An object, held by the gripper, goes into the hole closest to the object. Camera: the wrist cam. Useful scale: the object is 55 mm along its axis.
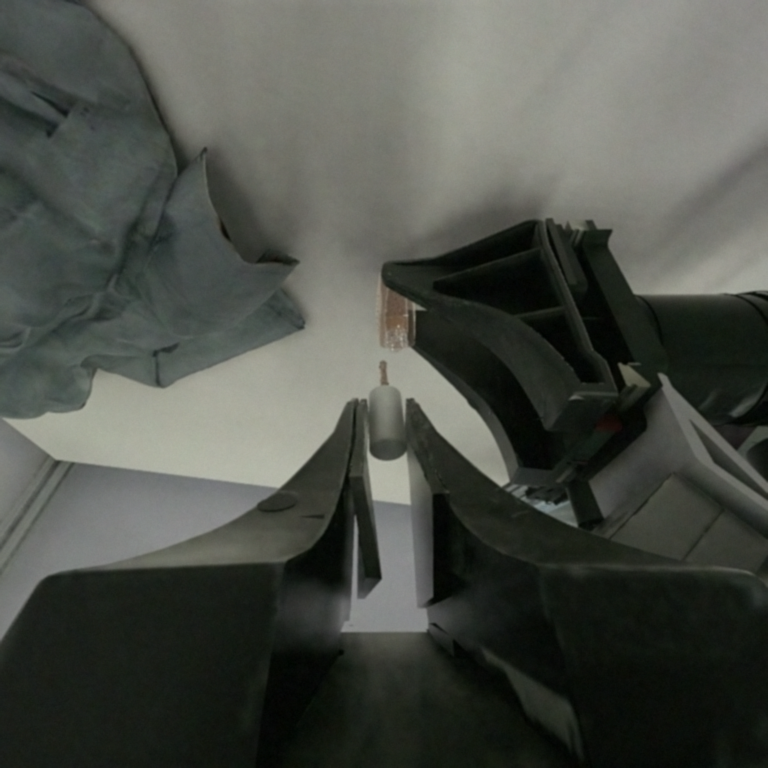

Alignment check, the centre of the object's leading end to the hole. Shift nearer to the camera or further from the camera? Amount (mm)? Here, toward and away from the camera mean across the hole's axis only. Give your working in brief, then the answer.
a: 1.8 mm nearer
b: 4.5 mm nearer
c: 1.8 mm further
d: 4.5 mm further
Leading end at [382, 362], hole at [395, 347]
Gap along the axis ≈ 6.4 mm
Pushed straight in, it lands at [383, 353]
Its miss has a component of 6.1 px further from the camera
Scale that way ≈ 1.35 px/mm
Offset = 6.1 / 1.35 = 4.5 mm
=> b

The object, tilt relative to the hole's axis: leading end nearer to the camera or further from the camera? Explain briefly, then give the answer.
If it were straight, the object would be seen about 49° from end-on
It's seen about 39° from end-on
Its rear end leans 49 - 39 = 10° nearer to the camera, so its leading end points further from the camera
=> Further

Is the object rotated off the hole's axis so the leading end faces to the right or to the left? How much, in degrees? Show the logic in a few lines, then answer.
Leading end at [382, 362]
50 mm back along its center line: [387, 442]
If it were straight, that would be at [376, 454]
The difference has a component of 10.1 px to the right
At about 2.48 px/mm, that's 10.1 / 2.48 = 4.1 mm
Its rear end leans asin(4.1 / 50) = 5° that way, so its leading end points to the left
=> 5 degrees left

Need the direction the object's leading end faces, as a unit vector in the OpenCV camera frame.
[-0.04, -0.68, 0.74]

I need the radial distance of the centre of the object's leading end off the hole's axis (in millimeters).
7.7
